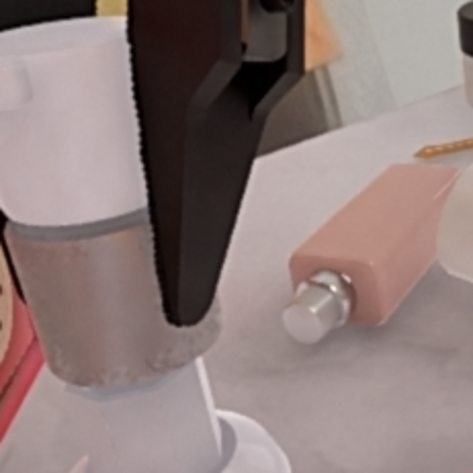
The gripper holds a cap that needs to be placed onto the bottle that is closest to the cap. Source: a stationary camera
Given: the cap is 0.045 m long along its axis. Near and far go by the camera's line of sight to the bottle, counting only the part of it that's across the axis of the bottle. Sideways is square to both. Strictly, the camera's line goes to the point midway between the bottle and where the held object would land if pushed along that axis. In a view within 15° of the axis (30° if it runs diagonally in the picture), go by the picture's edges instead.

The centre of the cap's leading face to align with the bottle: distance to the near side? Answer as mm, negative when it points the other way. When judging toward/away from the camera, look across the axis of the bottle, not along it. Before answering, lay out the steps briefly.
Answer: Bottom at (139, 343), bottle at (132, 361)
Gap along the axis ≈ 4.9 mm
Pushed straight on, it lands at (147, 371)
Its miss has a component of 13.4 px to the near side
Scale that way ≈ 3.36 px/mm
Offset = 13.4 / 3.36 = 4.0 mm
So: -4.0
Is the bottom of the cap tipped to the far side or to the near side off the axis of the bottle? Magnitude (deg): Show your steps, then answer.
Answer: If it were straight, the cap would be seen about 61° from end-on
It's seen about 64° from end-on
Its tail end leans 64 - 61 = 3° to the far side, so its bottom points to the near side
So: Near side, 3°
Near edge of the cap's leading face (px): (151, 382)
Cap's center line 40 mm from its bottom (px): (64, 71)
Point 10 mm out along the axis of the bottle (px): (115, 304)
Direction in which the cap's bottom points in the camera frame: [0.10, 0.91, 0.41]
